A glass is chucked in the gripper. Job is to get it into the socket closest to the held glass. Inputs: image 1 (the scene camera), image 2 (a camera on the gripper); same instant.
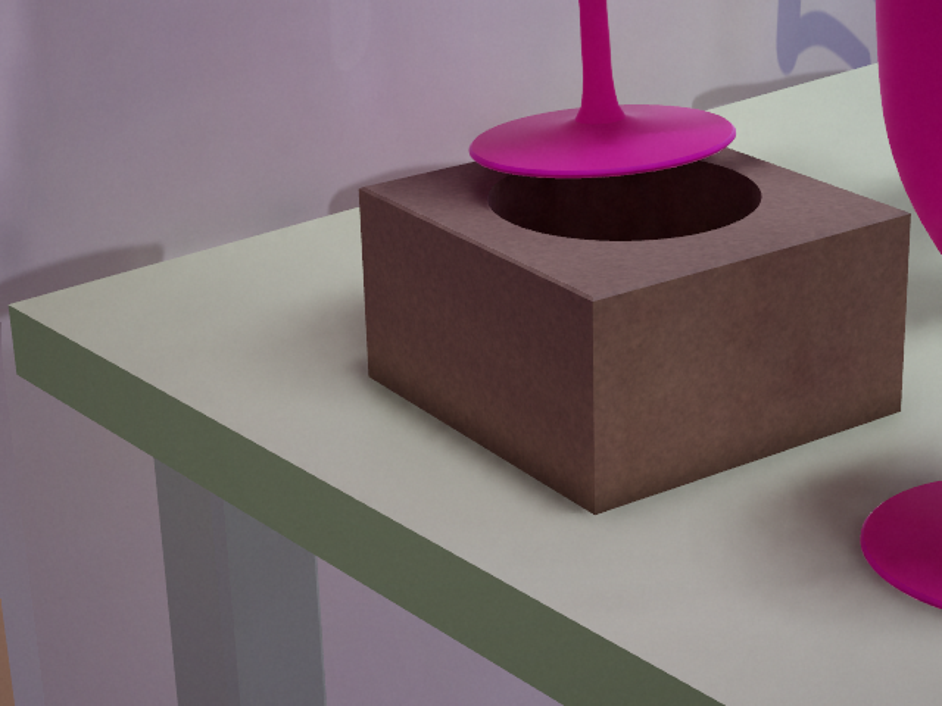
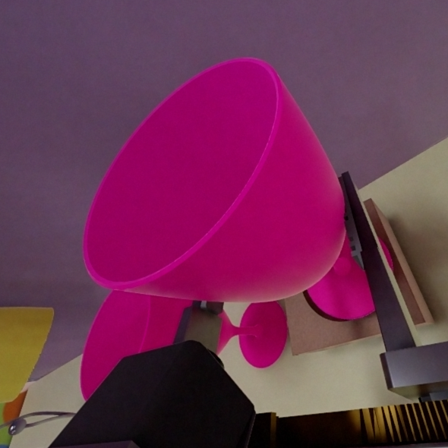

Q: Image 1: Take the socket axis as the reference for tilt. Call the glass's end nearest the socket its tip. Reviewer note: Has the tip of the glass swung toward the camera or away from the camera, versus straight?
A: The tip has swung 3° toward the camera.
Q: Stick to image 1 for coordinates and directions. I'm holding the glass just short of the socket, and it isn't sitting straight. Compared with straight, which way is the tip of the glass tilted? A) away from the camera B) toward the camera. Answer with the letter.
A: B
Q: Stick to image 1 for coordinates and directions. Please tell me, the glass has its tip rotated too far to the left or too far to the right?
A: Too far to the right.
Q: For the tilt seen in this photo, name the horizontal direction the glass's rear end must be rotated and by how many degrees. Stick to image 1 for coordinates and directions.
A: Right, 3°
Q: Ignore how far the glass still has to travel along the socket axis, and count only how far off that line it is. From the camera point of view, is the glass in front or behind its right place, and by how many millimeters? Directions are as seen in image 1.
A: Behind, 11.4 mm
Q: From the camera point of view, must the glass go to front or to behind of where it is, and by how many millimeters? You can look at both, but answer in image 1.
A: To front, 11.4 mm
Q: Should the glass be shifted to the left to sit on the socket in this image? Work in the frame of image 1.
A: No
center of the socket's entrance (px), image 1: (623, 195)
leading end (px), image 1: (602, 143)
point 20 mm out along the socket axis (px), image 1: (623, 126)
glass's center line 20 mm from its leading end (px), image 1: (597, 73)
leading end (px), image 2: (345, 268)
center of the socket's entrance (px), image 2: (336, 273)
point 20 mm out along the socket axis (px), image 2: (326, 269)
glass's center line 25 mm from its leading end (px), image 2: (334, 261)
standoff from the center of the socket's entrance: 0.0118 m
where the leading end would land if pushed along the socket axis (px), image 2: (350, 270)
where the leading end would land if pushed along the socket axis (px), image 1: (602, 182)
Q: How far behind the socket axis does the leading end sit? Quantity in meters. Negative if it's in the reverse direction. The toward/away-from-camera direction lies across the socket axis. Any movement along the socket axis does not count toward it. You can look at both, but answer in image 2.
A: -0.0111
